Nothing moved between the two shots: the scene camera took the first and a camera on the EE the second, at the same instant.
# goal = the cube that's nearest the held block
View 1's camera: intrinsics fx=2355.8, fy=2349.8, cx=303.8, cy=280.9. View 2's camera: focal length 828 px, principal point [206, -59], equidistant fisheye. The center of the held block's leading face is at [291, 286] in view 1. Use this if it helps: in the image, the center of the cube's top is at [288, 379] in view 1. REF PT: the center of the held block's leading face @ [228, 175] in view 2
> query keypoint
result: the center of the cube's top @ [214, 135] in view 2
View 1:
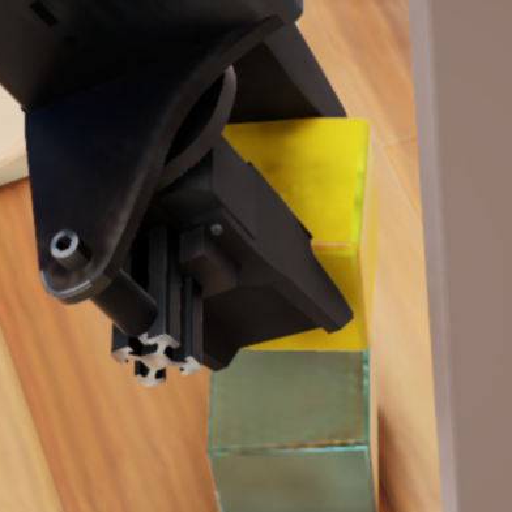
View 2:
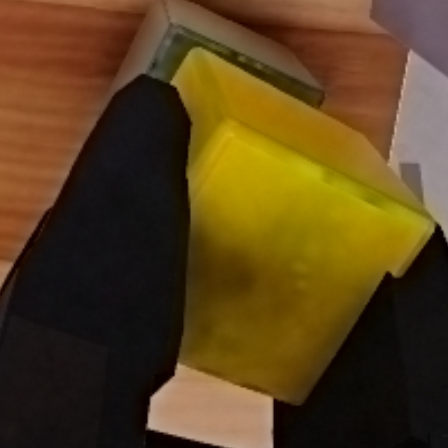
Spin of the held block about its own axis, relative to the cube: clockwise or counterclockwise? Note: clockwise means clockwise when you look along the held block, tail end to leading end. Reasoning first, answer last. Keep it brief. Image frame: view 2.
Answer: Across its leading end, its midline runs from [176, 255] to [283, 89]
Matched to the cube, that would run from [182, 257] to [276, 86]
So it's rolled about 4° clockwise
So: clockwise
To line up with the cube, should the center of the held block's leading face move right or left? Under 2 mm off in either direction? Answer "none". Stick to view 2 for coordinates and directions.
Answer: none
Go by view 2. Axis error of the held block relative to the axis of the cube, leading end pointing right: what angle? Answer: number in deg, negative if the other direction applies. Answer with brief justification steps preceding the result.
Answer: Leading end at [228, 175]
20 mm back along its center line: [255, 245]
If it were straight, that would be at [254, 245]
The difference has a component of 0.3 px right
At about 8.51 px/mm, that's 0.3 / 8.51 = 0.0 mm
Its tail end leans asin(0.0 / 20) = 0° that way
So: 0
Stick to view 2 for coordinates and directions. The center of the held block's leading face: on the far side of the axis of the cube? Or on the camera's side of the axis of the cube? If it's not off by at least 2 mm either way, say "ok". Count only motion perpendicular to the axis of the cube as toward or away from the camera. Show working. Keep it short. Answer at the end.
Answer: View 2: leading end at [228, 175], cube at [214, 135]
View 1: leading end at [291, 286], cube at [288, 379]
Let g be the gap along the axis, d the offset away from view 2's camera, and s the offset to the right in view 2
s ≈ -0.2 mm
In view 2 it looks 6.0 mm out along the axis: 0.4 g + 0.92 d = 6.0
In view 1 it looks 16.0 mm out along the axis: 0.58 g - 0.51 d - 0.64 s = 16.0
Solving: g = 23.9 mm, d = -3.9 mm
So: camera's side
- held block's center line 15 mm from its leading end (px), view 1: [283, 232]
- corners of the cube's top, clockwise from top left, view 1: [210, 316], [369, 309], [371, 446], [204, 453]
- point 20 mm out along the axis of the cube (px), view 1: [278, 314]
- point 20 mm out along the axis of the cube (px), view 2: [233, 185]
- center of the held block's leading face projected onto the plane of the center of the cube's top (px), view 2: [205, 115]
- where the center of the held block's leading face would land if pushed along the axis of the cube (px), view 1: [302, 365]
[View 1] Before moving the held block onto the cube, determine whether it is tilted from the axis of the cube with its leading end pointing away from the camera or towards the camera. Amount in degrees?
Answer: 0°
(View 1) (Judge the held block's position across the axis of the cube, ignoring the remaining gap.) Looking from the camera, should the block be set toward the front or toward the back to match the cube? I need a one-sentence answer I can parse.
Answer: It should be set toward the front.
